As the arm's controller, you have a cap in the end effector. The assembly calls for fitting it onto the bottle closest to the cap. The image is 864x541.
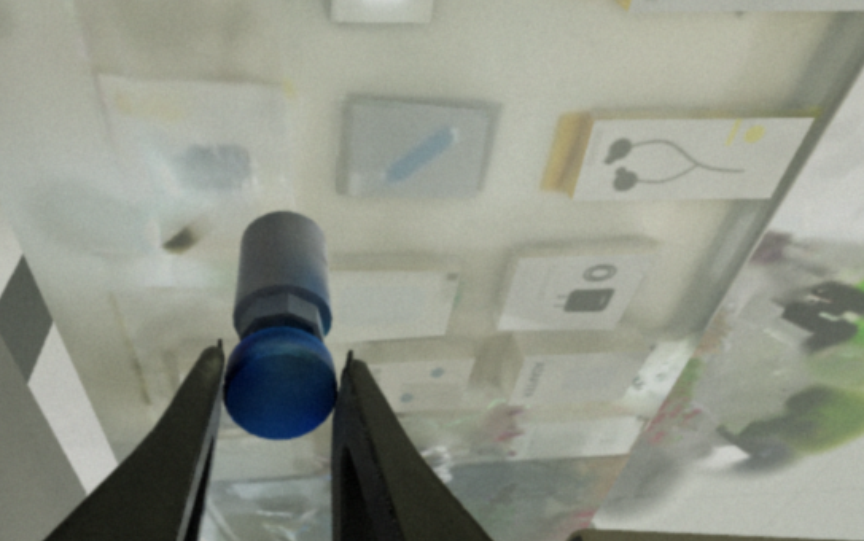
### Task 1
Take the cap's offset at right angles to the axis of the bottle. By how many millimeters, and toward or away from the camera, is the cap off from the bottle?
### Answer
3 mm away from the camera.

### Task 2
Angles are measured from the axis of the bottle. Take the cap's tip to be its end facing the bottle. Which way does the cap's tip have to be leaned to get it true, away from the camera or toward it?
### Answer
Toward

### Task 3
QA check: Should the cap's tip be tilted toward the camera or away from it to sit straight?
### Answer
The tip should be tilted 15° toward the camera.
